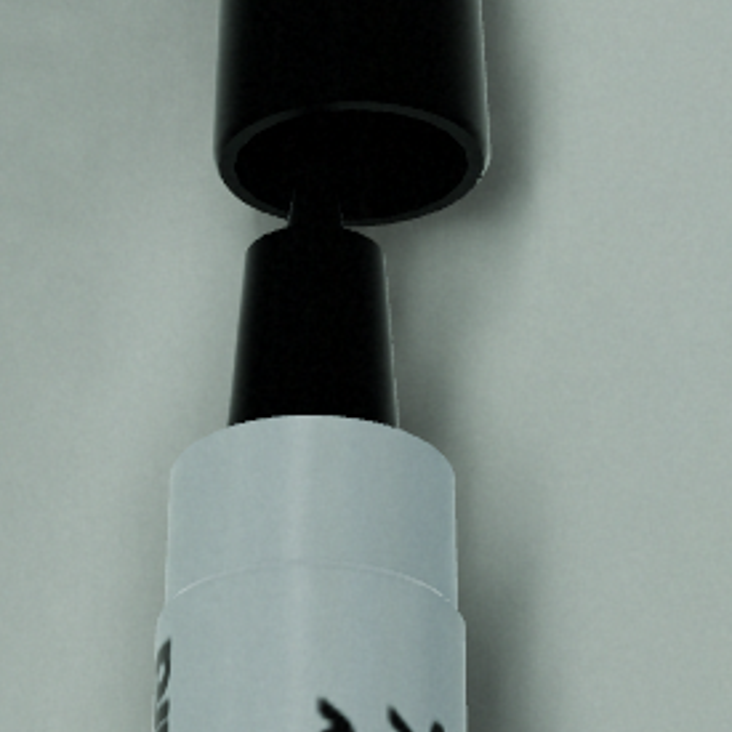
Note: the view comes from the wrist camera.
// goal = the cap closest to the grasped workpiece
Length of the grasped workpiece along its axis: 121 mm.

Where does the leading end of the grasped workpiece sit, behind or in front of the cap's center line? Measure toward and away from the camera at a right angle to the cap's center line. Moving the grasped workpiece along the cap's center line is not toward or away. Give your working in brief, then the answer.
Leading end at (315, 170), cap at (351, 166)
Gap along the axis ≈ 1.5 mm
Pushed straight in, it lands at (315, 147)
Its miss has a component of 19.9 px toward the viewer
Scale that way ≈ 8.24 px/mm
Offset = 19.9 / 8.24 = 2.4 mm
=> In front
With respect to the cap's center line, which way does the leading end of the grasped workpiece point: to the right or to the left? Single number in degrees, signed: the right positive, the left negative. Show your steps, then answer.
Leading end at (315, 170)
30 mm back along its center line: (310, 648)
If it were straight, that would be at (320, 661)
The difference has a component of 9.5 px to the left
At about 18.6 px/mm, that's 9.5 / 18.6 = 0.5 mm
Its rear end leans asin(0.5 / 30) = 1° that way, so its leading end points to the right
=> +1
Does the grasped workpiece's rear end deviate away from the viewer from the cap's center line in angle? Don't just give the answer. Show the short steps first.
Leading end at (315, 170)
30 mm back along its center line: (310, 648)
If it were straight, that would be at (320, 661)
The difference has a component of 12.1 px toward the viewer
At about 6.53 px/mm, that's 12.1 / 6.53 = 1.9 mm
Its rear end leans asin(1.9 / 30) = 4° that way, so its leading end points away from the viewer
=> No
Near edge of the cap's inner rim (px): (351, 109)
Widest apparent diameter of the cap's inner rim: 230 px
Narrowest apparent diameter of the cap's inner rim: 109 px
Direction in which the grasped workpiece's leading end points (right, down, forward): [0.02, -0.89, 0.46]
